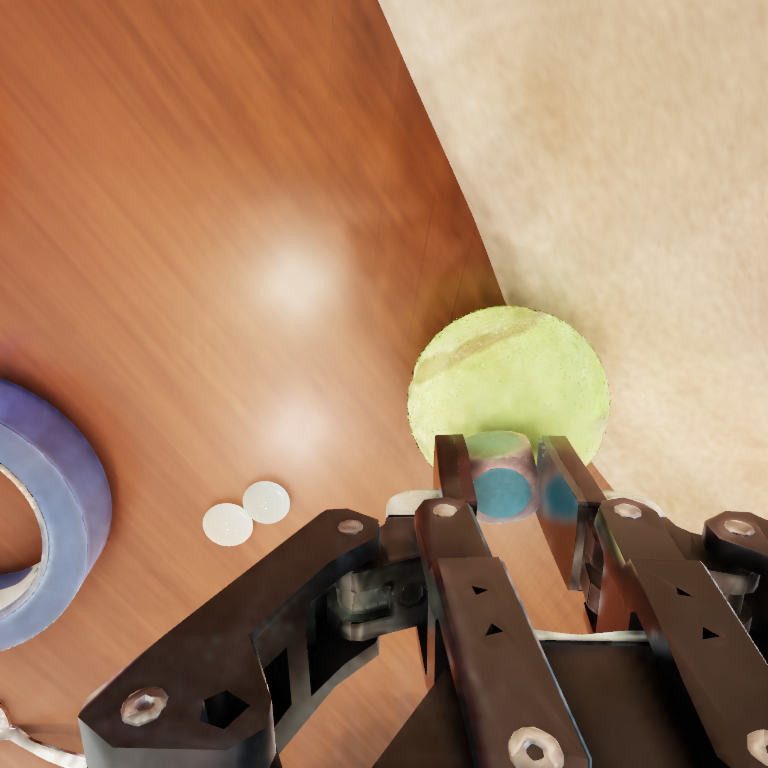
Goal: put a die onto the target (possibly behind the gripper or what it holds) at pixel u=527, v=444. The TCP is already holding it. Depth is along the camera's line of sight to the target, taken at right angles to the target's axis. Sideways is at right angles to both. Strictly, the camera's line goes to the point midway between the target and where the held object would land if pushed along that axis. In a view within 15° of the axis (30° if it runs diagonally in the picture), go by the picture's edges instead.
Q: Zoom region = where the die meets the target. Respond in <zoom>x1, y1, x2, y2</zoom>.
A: <zoom>430, 310, 620, 500</zoom>
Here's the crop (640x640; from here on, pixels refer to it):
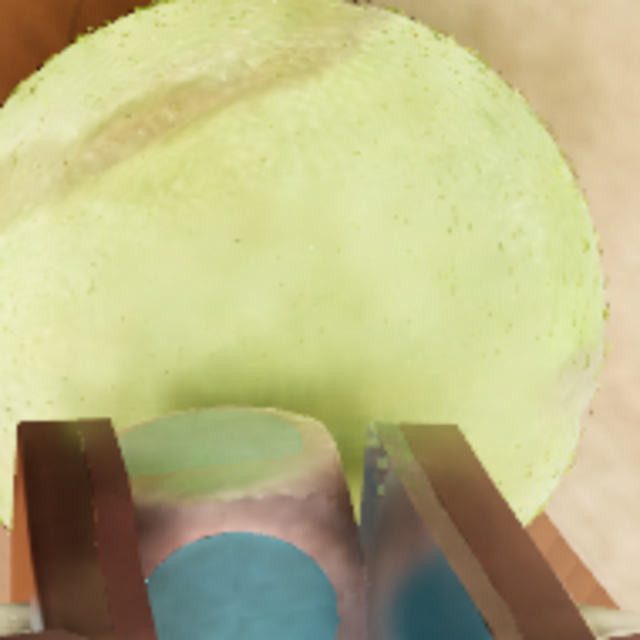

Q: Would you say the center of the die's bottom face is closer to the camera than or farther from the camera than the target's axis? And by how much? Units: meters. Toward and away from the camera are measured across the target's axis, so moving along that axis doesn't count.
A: 0.0001 m farther

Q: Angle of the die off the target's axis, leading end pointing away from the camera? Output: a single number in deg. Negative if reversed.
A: +6

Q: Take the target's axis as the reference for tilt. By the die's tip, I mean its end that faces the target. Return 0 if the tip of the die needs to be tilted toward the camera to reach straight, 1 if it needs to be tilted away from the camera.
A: 0

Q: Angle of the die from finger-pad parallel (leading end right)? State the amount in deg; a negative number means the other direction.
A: +1

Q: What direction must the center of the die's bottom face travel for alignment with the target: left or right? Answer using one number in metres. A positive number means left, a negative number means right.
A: -0.0109
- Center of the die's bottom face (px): [208, 506]
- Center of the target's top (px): [327, 452]
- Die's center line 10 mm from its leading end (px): [225, 552]
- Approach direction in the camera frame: [-0.01, -0.36, 0.93]
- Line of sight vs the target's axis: 29 degrees
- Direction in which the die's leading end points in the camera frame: [0.02, -0.25, 0.97]
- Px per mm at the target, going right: 12.1
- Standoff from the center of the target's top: 0.0012 m
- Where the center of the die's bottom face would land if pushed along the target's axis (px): [205, 500]
